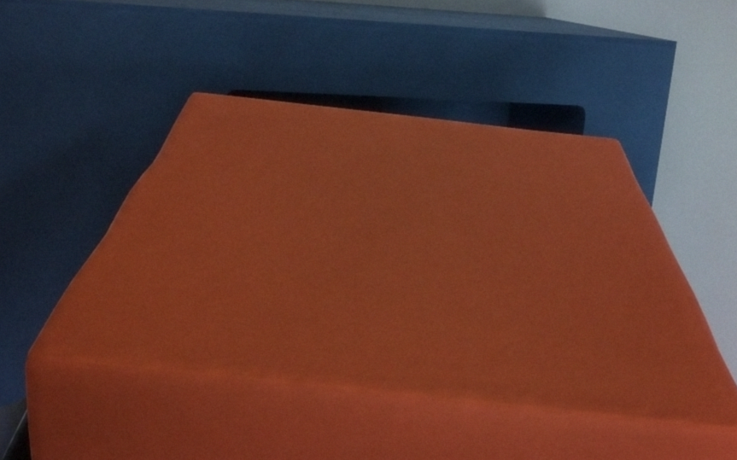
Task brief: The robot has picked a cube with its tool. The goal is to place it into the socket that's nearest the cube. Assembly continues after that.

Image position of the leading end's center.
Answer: (383,301)
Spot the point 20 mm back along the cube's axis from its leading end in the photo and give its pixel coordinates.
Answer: (378,384)
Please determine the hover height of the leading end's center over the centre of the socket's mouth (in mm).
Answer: 14
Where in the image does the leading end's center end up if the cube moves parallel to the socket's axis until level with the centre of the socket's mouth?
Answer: (362,270)
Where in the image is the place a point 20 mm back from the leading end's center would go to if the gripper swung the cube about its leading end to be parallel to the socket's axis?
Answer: (419,354)
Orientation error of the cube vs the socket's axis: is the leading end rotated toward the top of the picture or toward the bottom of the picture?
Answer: Up
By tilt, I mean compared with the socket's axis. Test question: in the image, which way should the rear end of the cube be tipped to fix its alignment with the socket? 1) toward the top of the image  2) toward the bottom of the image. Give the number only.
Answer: 1
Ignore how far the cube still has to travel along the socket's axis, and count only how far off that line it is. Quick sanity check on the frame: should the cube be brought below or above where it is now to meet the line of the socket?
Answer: Below
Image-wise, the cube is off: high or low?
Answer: High
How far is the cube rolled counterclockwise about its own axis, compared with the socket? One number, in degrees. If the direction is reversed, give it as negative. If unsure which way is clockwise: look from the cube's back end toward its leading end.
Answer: 0.0
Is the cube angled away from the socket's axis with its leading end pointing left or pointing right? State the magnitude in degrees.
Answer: 15.5° right
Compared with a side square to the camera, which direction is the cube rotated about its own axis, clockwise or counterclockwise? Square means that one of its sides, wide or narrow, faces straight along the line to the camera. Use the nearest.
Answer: Clockwise
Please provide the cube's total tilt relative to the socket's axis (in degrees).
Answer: 19.9
